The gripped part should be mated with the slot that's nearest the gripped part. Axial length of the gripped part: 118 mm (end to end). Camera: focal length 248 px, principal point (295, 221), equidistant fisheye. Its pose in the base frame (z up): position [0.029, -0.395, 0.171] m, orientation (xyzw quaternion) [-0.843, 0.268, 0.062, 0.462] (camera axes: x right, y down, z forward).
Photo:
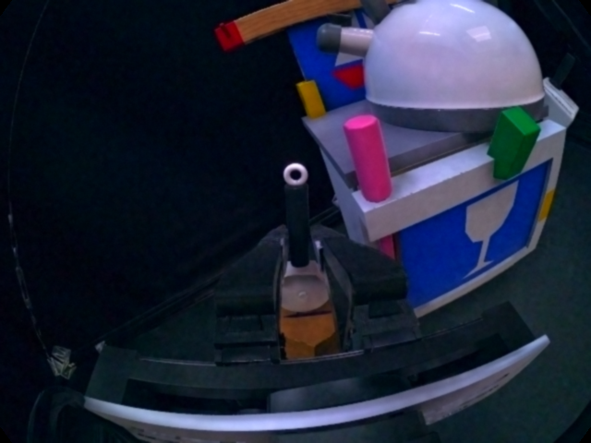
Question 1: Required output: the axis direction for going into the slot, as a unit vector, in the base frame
[-0.32, 0.00, -0.95]

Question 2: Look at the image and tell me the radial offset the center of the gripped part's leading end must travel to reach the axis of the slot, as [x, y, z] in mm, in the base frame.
[3.2, -3.1, -1.1]

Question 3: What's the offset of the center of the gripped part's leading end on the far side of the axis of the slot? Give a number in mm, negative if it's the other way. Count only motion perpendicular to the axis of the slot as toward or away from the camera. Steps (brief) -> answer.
Leading end at (303, 311), slot at (309, 314)
Gap along the axis ≈ 2.4 mm
Pushed straight in, it lands at (303, 313)
Its miss has a component of 1.4 px further from the camera
Scale that way ≈ 0.95 px/mm
Offset = 1.4 / 0.95 = 1.5 mm
=> 1.5

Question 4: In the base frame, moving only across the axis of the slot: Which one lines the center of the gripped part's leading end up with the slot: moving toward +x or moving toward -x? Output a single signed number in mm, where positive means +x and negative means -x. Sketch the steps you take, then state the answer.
Move to the right ≈ 4.3 mm, along [0.87, -0.39, -0.30]
Move further from the camera ≈ -1.5 mm, along [0.37, 0.92, -0.13]
x: 4.3 × 0.87 + -1.5 × 0.37 = 3.2 mm
=> 3.2

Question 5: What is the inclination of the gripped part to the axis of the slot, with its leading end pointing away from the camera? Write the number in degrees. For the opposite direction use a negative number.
1

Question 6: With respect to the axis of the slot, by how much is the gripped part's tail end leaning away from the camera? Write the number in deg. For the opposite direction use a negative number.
-1

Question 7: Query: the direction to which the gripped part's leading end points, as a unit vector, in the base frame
[-0.33, 0.03, -0.95]
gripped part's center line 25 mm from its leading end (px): (302, 290)
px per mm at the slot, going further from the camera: 1.0
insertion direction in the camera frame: [0.06, 0.87, 0.49]
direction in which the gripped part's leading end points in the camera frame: [0.05, 0.86, 0.51]
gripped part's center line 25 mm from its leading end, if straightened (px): (302, 289)
